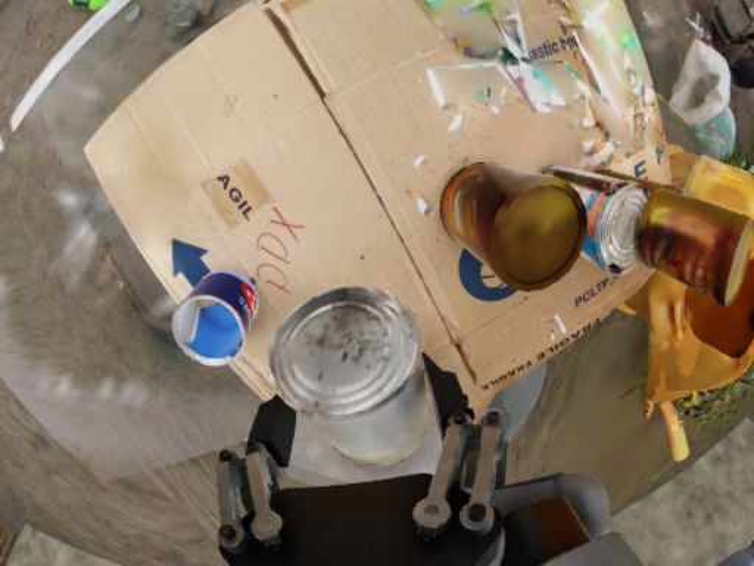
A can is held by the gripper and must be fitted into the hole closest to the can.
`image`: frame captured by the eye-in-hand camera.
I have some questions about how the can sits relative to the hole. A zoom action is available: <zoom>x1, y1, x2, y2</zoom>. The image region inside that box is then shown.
<zoom>250, 210, 540, 500</zoom>
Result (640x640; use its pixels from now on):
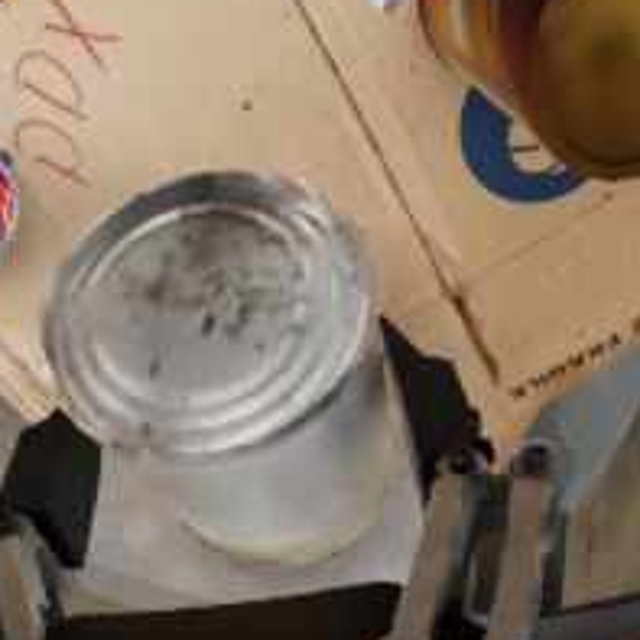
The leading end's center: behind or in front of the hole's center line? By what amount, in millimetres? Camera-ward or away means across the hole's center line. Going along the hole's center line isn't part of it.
in front, 8 mm
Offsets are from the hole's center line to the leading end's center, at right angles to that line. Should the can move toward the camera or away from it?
away
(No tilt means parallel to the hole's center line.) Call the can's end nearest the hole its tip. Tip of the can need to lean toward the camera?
Yes
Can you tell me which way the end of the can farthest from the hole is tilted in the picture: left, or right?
Left
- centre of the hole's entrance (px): (274, 470)
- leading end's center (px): (278, 456)
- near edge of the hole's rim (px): (251, 569)
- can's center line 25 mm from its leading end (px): (264, 426)
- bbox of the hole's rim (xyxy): [165, 381, 379, 569]
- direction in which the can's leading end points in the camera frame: [0.16, 0.68, 0.71]
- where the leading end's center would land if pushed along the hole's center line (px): (270, 490)
